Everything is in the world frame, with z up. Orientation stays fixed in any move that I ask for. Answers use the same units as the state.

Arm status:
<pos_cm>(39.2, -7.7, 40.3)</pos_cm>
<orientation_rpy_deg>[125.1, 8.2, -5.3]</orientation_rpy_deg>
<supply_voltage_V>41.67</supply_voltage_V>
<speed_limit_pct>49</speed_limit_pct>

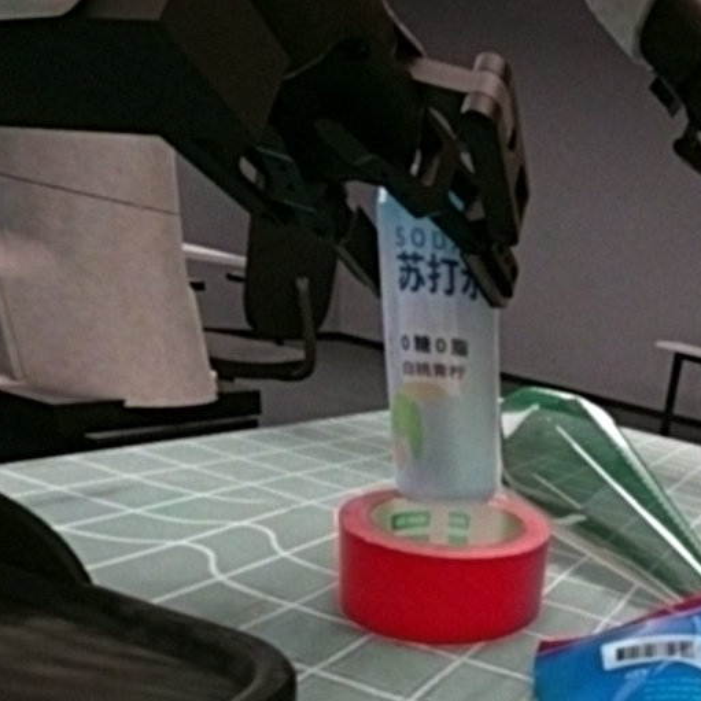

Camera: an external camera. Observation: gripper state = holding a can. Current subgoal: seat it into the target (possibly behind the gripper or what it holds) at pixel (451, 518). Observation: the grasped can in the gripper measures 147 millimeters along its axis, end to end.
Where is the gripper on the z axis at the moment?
40.3
